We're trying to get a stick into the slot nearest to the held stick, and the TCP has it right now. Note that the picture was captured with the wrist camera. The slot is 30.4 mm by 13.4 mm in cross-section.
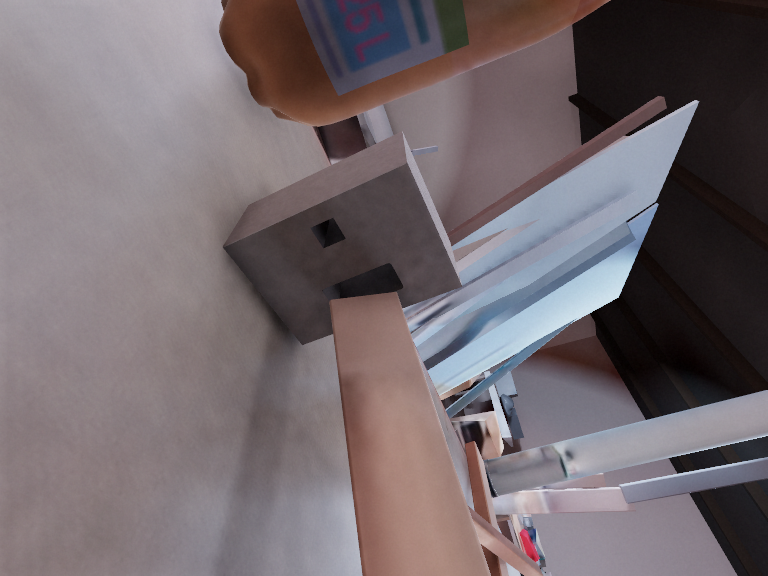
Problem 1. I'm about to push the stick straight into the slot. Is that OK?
No. Swing the stick's rear end 10° to the left, pivoting on its leading end. Twist it 24° anticlockwise, as seen from its rear end. Shift the stick 5.0 mm nearer to the camera. Then push it straight in.
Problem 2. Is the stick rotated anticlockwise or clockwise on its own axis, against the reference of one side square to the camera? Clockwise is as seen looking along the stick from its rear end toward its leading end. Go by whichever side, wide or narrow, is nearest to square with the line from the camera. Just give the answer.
clockwise
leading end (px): (364, 305)
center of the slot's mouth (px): (362, 288)
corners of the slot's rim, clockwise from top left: (321, 289), (390, 262), (404, 287), (337, 313)
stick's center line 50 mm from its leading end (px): (387, 410)
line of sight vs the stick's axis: 41°
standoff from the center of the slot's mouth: 4.3 mm
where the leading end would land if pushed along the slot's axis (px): (364, 298)
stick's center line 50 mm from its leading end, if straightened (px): (359, 409)
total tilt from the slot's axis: 10°
